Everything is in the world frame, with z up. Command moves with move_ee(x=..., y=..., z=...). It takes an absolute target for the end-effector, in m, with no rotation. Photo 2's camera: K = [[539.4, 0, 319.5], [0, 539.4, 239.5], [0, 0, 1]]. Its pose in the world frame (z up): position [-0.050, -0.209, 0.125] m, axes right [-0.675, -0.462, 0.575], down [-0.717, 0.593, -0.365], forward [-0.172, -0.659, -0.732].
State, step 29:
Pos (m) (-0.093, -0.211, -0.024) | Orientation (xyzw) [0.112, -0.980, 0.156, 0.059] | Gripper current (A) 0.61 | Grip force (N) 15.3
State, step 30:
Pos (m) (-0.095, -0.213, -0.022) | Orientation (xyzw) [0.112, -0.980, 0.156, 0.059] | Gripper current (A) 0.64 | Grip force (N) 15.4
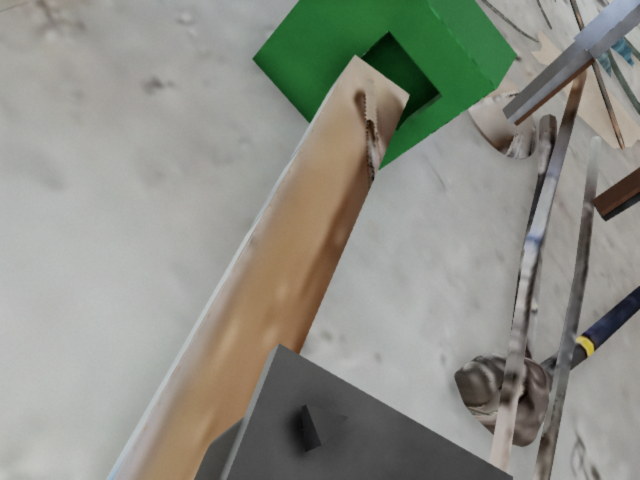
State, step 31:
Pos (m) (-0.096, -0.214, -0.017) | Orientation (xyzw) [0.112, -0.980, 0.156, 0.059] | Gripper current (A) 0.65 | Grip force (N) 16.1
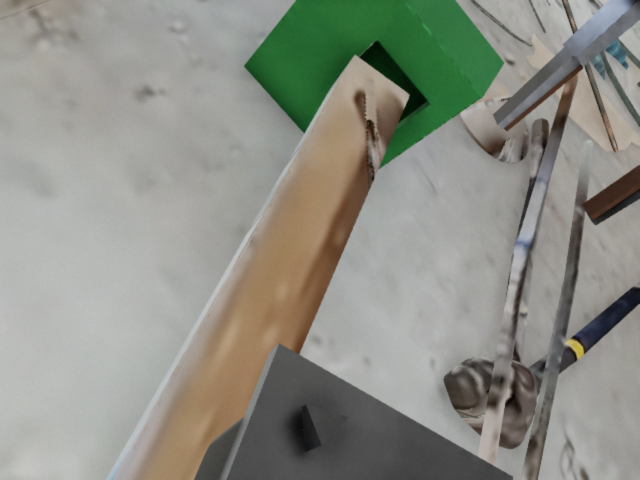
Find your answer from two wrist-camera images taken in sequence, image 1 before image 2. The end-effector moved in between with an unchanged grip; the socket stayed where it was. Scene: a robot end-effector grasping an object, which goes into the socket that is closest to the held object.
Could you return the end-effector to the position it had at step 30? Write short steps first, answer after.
Now at (-0.096, -0.214, -0.017)
Move by (0.001, 0.001, -0.005)
x: -0.096 + 0.001 = -0.095
y: -0.214 + 0.001 = -0.213
z: -0.017 - 0.005 = -0.022
So: move_ee(x=-0.095, y=-0.213, z=-0.022)
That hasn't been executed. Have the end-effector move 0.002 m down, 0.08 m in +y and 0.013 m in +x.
move_ee(x=-0.083, y=-0.134, z=-0.019)
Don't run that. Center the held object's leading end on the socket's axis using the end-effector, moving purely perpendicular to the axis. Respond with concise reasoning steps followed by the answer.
Now at (-0.096, -0.214, -0.017)
Move by (-0.004, 0.000, 0.000)
x: -0.096 - 0.004 = -0.100
y: -0.214 + 0.000 = -0.214
z: -0.017 + 0.000 = -0.017
So: move_ee(x=-0.100, y=-0.214, z=-0.017)
